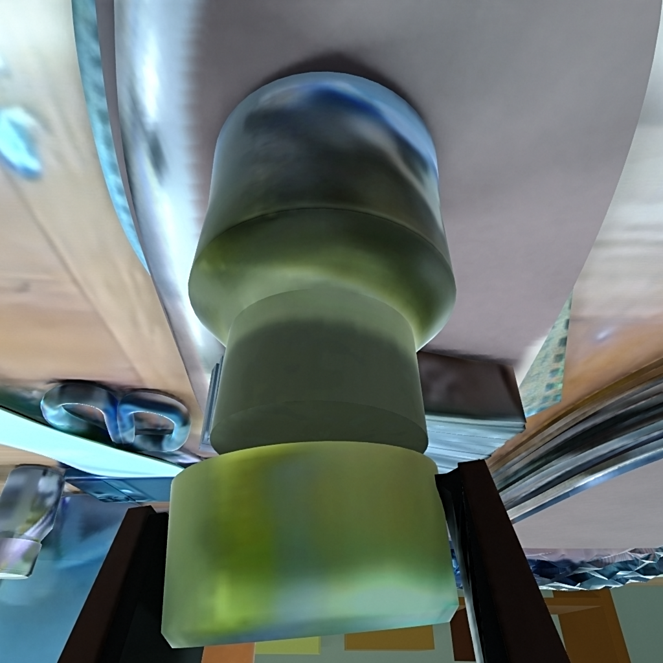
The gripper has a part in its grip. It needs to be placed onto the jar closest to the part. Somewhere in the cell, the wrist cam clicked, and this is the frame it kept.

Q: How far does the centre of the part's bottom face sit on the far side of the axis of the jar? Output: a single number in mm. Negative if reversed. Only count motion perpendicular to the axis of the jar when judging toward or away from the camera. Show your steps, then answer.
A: Leading end at (308, 485), jar at (319, 447)
Gap along the axis ≈ 5.2 mm
Pushed straight on, it lands at (309, 457)
Its miss has a component of 9.7 px further from the camera
Scale that way ≈ 1.94 px/mm
Offset = 9.7 / 1.94 = 5.0 mm
Answer: 5.0
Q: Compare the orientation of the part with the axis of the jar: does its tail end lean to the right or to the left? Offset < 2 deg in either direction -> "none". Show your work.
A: Leading end at (308, 485)
20 mm back along its center line: (315, 612)
If it were straight, that would be at (304, 612)
The difference has a component of 10.7 px to the right
At about 6.3 px/mm, that's 10.7 / 6.3 = 1.7 mm
Its tail end leans asin(1.7 / 20) = 5° that way, so its leading end points to the left
Answer: Right
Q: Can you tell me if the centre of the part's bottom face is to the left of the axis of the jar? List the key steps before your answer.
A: Leading end at (308, 485), jar at (319, 447)
Gap along the axis ≈ 5.2 mm
Pushed straight on, it lands at (309, 457)
Its miss has a component of 9.8 px to the left
Scale that way ≈ 5.44 px/mm
Offset = 9.8 / 5.44 = 1.8 mm
Answer: Yes
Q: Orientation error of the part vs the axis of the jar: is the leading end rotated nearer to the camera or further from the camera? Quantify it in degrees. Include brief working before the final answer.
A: If it were straight, the part would be seen about 73° from end-on
It's seen about 76° from end-on
Its tail end leans 76 - 73 = 3° further from the camera, so its leading end points nearer to the camera
Answer: 3 deg nearer
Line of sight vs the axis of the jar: 69 deg
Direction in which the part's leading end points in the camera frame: [-0.08, -0.85, 0.52]
